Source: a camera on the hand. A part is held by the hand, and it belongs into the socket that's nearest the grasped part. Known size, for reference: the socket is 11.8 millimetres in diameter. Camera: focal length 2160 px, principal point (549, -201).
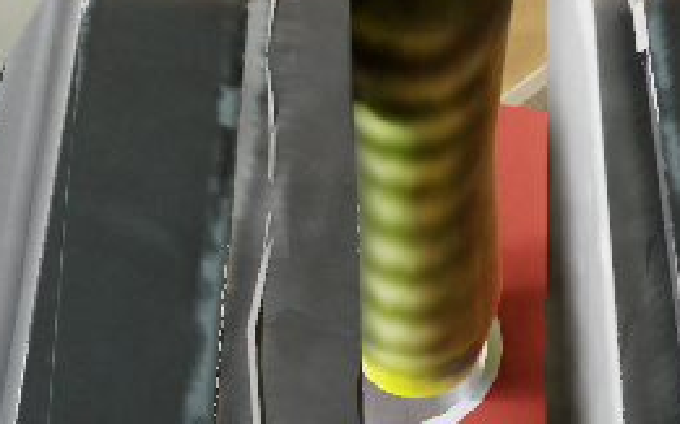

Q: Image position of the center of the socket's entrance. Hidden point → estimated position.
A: (393, 347)

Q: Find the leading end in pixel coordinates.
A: (419, 343)

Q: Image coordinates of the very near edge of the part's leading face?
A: (423, 401)

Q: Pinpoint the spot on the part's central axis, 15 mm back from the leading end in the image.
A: (416, 189)

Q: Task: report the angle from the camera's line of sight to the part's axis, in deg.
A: 36

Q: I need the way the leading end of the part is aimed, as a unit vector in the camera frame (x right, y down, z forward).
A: [-0.03, 0.76, 0.65]

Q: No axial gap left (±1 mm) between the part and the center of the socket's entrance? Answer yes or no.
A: yes

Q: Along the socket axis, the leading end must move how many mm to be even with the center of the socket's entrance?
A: 0 mm

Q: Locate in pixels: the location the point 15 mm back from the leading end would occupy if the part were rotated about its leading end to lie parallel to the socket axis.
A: (408, 190)

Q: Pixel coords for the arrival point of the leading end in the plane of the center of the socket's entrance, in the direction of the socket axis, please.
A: (419, 347)

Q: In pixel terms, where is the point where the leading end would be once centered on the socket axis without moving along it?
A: (392, 342)

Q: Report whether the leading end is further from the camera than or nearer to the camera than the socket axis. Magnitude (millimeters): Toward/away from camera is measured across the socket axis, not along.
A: 0 mm

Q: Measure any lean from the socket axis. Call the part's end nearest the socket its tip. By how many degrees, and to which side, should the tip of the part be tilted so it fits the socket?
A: 2° to the right

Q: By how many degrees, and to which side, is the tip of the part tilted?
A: 2° to the left
